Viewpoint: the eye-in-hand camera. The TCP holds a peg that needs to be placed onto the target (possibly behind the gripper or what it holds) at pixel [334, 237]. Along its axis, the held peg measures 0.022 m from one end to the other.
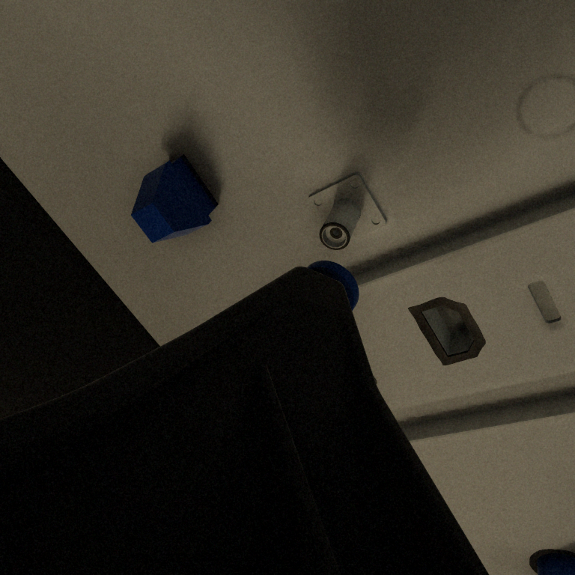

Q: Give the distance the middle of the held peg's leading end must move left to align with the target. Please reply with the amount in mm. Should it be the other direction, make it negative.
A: 4
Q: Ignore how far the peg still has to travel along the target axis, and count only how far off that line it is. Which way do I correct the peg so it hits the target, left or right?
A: left
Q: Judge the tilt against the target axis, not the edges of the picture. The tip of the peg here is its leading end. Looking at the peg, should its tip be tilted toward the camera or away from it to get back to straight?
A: toward
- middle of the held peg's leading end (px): (330, 288)
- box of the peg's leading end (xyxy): [301, 259, 359, 315]
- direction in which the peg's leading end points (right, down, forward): [0.43, -0.45, 0.78]
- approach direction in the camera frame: [0.30, -0.56, 0.77]
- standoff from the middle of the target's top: 22 mm
